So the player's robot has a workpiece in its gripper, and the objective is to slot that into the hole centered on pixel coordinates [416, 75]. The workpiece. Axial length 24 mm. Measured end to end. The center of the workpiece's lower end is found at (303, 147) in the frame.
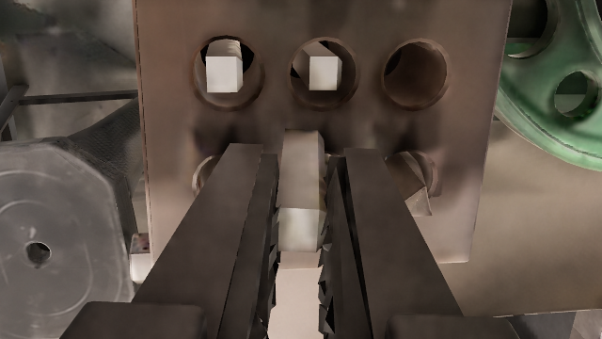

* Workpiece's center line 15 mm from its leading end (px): (301, 194)
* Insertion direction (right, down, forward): [-0.13, -0.34, 0.93]
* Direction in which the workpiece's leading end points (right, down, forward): [0.02, -0.45, 0.89]
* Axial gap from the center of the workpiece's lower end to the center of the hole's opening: 1.35 cm
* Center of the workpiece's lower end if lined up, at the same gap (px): (445, 90)
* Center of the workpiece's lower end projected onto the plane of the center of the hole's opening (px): (293, 124)
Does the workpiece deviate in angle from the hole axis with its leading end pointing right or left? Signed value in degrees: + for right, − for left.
9
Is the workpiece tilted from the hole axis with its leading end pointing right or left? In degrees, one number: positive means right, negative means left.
9
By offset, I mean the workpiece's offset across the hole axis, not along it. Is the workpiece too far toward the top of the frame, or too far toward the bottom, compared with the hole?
Too far toward the bottom
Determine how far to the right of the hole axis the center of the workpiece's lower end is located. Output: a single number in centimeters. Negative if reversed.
-2.23
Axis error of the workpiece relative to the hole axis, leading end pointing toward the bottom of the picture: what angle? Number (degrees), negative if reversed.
-6
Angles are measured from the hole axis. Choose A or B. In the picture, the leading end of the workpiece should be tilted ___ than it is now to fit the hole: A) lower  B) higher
A
